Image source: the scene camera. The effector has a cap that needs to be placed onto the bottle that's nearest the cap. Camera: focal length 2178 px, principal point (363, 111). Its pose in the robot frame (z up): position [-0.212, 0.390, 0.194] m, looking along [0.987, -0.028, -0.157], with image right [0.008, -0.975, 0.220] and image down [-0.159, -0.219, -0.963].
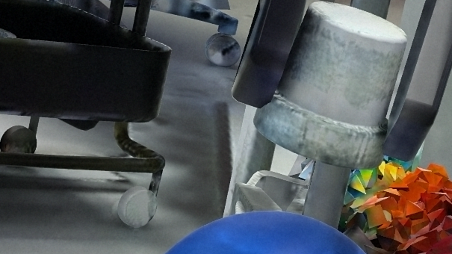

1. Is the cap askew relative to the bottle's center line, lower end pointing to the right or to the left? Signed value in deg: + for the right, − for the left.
-6

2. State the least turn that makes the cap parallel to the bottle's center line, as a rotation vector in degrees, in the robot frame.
[-6, 5, 0]

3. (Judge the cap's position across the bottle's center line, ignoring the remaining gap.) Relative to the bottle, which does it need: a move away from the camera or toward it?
away

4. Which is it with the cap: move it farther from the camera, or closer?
Move it farther from the camera, 4.8 mm.

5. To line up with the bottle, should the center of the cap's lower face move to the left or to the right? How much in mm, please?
1.0 mm left

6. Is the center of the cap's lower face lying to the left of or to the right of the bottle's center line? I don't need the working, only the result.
Right

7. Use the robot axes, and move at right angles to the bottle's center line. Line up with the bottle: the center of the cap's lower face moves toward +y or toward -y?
+y

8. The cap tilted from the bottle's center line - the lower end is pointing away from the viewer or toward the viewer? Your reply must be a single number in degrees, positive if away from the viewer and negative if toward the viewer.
5

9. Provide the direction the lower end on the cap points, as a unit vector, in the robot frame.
[0.09, 0.10, -0.99]

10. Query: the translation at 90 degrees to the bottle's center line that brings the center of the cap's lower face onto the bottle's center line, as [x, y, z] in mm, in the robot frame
[4.8, 1.0, 0.0]

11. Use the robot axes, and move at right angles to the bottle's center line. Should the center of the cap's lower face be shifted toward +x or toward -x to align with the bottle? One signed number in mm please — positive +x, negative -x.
4.8

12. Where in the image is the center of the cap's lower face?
(317, 142)

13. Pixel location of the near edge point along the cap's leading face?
(312, 160)

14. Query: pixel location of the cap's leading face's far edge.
(321, 125)

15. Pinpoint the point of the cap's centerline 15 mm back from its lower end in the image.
(342, 68)

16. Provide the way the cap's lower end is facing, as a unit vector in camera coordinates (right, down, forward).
[-0.32, 0.92, 0.25]

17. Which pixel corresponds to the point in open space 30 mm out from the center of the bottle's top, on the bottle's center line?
(329, 65)

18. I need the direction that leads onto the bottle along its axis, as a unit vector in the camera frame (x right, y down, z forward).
[-0.22, 0.96, 0.16]

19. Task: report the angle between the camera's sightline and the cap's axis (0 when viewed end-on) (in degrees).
75

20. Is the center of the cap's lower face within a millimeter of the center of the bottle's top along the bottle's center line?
No

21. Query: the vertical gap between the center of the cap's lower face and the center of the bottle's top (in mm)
15.9

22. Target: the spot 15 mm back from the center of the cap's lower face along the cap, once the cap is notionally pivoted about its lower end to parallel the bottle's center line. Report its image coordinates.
(334, 65)

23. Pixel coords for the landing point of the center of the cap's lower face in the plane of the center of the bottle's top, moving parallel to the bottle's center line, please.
(298, 223)
